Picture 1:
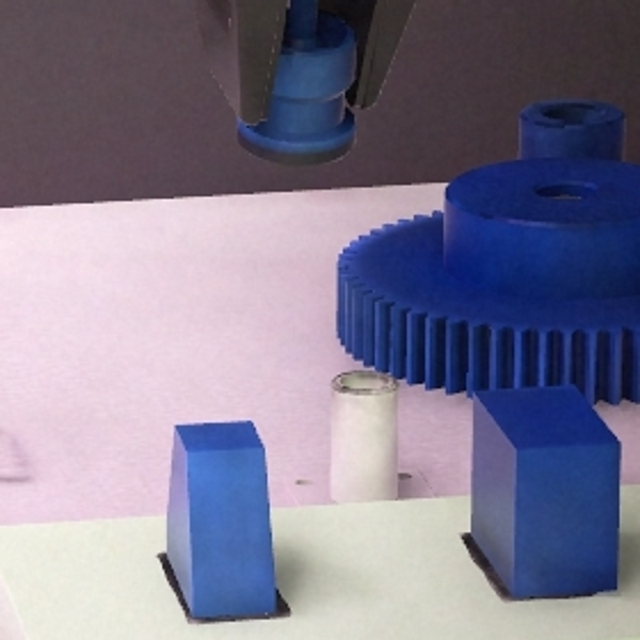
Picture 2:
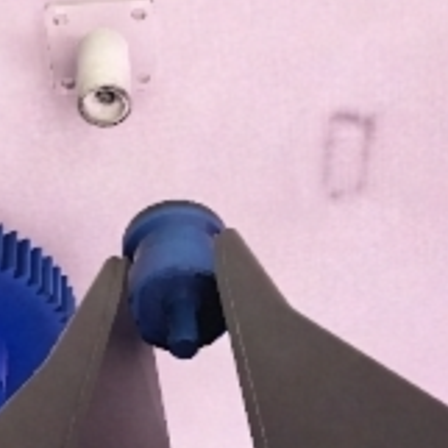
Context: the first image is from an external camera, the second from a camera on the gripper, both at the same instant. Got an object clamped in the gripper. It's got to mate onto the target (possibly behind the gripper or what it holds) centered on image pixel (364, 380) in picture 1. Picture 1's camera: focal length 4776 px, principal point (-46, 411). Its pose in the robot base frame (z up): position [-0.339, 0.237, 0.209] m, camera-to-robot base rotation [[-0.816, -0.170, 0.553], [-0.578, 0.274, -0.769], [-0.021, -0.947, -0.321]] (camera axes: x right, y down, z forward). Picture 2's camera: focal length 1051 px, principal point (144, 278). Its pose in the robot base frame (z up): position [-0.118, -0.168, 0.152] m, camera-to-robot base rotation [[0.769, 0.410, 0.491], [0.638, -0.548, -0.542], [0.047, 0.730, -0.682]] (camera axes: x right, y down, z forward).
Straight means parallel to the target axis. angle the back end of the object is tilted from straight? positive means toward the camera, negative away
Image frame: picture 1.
+11°

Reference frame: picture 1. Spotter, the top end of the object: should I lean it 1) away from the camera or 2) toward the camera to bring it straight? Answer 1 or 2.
1

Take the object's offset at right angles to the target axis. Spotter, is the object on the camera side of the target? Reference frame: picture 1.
Yes

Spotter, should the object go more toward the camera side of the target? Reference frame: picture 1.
No

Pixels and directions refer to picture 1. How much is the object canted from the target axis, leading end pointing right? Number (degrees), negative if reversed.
-3
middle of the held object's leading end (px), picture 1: (295, 141)
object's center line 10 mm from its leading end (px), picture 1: (300, 66)
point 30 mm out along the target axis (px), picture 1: (366, 145)
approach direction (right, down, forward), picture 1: [0.02, 0.95, 0.32]
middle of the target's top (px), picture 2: (104, 107)
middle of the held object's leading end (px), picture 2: (175, 243)
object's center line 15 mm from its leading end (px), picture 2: (181, 312)
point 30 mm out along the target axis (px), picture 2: (109, 245)
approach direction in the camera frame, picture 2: [-0.05, -0.73, 0.68]
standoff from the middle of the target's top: 0.0311 m
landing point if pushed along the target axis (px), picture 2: (161, 99)
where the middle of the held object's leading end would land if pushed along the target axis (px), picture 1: (295, 386)

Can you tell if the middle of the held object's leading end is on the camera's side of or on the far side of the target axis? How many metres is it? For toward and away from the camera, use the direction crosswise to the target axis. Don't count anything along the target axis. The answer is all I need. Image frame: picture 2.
0.0007 m to the camera's side
